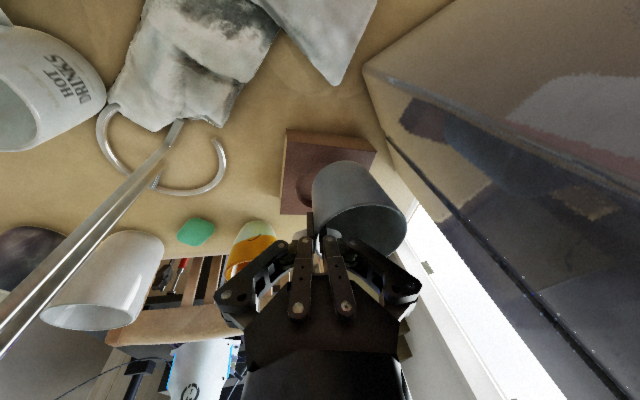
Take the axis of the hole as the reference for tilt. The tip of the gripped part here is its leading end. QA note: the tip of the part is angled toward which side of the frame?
Right
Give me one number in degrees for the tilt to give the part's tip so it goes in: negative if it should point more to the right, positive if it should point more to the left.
+2°
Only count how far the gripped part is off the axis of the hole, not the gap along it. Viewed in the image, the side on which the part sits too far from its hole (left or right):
Right
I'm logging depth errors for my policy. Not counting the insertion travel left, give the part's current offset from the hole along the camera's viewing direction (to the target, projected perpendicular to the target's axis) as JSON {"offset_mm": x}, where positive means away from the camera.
{"offset_mm": -14.0}
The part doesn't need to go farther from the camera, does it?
Yes, it does.
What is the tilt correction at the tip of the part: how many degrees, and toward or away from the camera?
5° toward the camera
